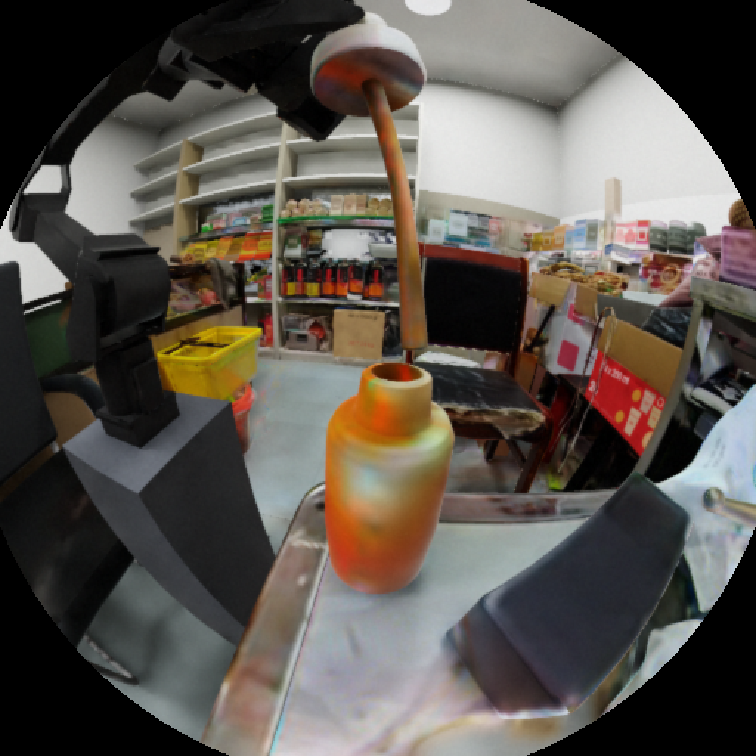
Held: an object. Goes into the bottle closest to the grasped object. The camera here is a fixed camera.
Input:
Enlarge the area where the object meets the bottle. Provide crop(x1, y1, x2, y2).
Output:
crop(290, 210, 540, 460)
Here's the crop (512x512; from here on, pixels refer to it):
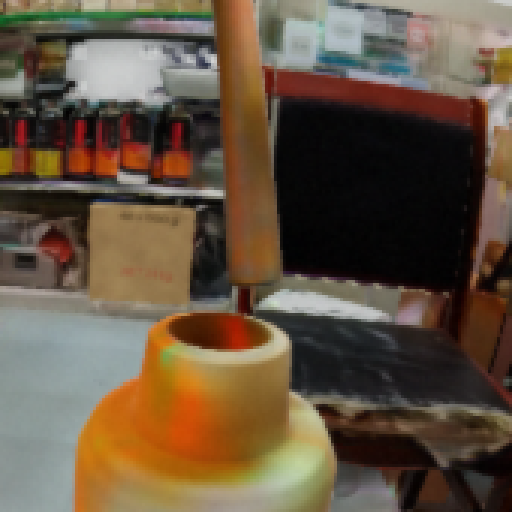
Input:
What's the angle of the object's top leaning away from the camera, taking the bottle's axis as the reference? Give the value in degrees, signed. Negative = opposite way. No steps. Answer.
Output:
+11
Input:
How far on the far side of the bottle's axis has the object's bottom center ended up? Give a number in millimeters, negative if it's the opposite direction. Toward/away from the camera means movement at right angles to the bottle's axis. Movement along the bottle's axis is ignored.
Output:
-7
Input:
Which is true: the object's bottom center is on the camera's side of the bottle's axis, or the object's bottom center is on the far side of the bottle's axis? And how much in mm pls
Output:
7 mm to the camera's side
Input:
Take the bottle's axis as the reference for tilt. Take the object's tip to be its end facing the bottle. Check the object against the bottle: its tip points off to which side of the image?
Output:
Right
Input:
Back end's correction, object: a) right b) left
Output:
a
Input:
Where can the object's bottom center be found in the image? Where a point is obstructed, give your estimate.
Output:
[256, 287]
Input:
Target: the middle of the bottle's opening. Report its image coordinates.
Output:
[219, 331]
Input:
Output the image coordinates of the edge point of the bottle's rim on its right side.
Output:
[271, 336]
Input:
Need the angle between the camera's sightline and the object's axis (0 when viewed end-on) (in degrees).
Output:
84
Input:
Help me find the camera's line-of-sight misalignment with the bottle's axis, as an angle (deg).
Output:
68
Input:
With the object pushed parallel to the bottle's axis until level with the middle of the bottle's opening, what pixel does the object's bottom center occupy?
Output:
[248, 354]
